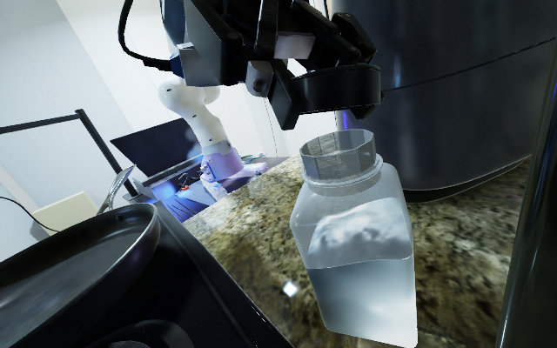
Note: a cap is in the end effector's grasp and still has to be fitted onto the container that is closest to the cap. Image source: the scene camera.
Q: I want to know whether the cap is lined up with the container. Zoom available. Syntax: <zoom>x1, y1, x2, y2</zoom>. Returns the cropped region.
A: <zoom>230, 70, 420, 260</zoom>
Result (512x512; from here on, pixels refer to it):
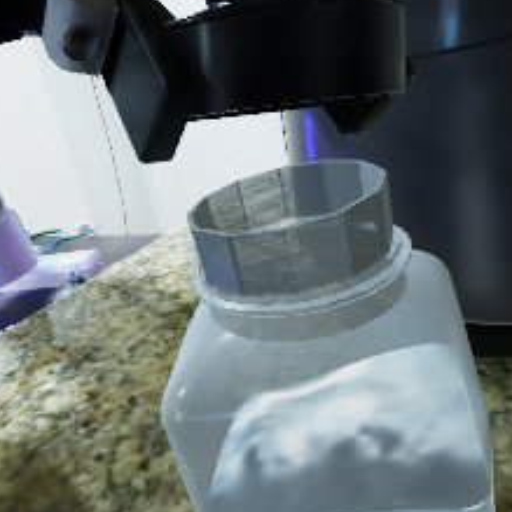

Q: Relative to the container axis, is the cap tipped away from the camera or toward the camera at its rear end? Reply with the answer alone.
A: away

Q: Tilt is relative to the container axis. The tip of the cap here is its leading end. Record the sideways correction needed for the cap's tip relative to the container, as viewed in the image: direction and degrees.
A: Right, 9°

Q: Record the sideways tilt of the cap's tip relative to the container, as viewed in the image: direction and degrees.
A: Left, 9°
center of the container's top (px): (280, 193)
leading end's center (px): (272, 110)
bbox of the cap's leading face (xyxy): [155, 92, 405, 124]
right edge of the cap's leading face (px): (402, 94)
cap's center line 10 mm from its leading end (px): (270, 64)
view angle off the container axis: 72 degrees
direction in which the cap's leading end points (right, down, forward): [0.11, 0.96, 0.25]

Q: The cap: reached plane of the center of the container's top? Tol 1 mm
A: no
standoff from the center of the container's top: 21.1 mm
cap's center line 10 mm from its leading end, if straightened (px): (263, 66)
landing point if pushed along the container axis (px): (288, 194)
